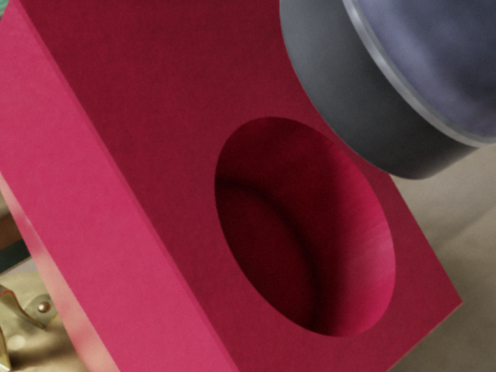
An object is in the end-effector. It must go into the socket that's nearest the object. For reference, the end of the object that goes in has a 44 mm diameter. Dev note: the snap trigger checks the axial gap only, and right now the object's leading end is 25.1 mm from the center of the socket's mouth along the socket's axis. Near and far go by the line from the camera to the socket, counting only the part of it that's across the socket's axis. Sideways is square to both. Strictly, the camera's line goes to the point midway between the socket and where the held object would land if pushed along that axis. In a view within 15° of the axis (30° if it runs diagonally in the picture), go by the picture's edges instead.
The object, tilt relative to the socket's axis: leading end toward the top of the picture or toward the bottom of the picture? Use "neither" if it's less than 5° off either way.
neither

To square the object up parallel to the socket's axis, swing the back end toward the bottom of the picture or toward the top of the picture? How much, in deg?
Up, 1°

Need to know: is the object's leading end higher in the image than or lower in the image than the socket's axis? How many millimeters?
Higher, 16.2 mm

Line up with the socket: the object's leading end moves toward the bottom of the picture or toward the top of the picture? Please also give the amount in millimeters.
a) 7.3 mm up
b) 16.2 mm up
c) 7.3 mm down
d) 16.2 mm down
d

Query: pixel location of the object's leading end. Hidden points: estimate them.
[371, 70]

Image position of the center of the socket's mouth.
[313, 223]

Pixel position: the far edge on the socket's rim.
[366, 178]

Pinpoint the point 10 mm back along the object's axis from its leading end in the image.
[417, 33]

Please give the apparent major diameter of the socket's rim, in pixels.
239 px

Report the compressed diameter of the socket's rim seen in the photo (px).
154 px

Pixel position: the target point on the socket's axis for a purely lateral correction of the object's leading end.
[411, 159]

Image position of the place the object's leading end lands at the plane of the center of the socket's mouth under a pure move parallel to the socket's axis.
[280, 146]
